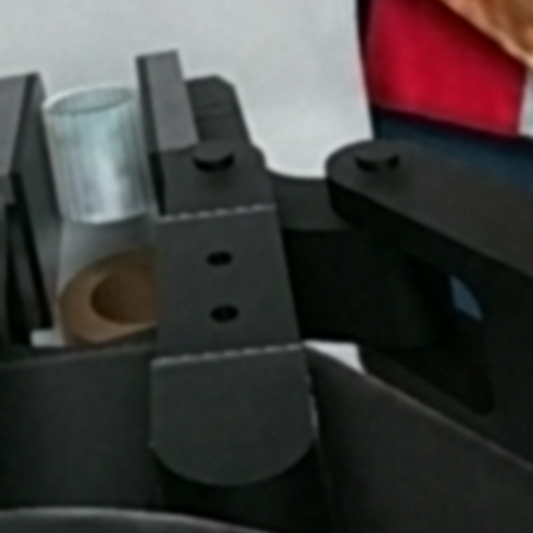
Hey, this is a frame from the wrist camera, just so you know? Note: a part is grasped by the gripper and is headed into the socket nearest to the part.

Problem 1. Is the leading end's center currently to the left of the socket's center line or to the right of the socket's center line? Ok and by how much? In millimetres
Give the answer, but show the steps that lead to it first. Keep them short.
Leading end at (110, 205), socket at (143, 292)
Gap along the axis ≈ 12.0 mm
Pushed straight in, it lands at (125, 278)
Its miss has a component of 15.4 px to the left
Scale that way ≈ 6.62 px/mm
Offset = 15.4 / 6.62 = 2.3 mm
Final answer: 2.3 mm left
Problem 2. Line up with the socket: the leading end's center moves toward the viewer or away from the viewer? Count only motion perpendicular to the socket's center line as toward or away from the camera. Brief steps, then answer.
Leading end at (110, 205), socket at (143, 292)
Gap along the axis ≈ 12.0 mm
Pushed straight in, it lands at (125, 278)
Its miss has a component of 17.9 px away from the viewer
Scale that way ≈ 3.58 px/mm
Offset = 17.9 / 3.58 = 5.0 mm
Final answer: Toward
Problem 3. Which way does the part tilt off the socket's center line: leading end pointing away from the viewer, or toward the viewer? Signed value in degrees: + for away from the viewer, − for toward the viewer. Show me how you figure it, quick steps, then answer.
If it were straight, the part would be seen about 63° from end-on
It's seen about 71° from end-on
Its tail end leans 71 - 63 = 8° away from the viewer, so its leading end points toward the viewer
Final answer: -8
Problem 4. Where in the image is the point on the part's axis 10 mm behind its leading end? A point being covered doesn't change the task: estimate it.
(98, 140)
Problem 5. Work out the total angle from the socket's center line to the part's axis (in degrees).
8
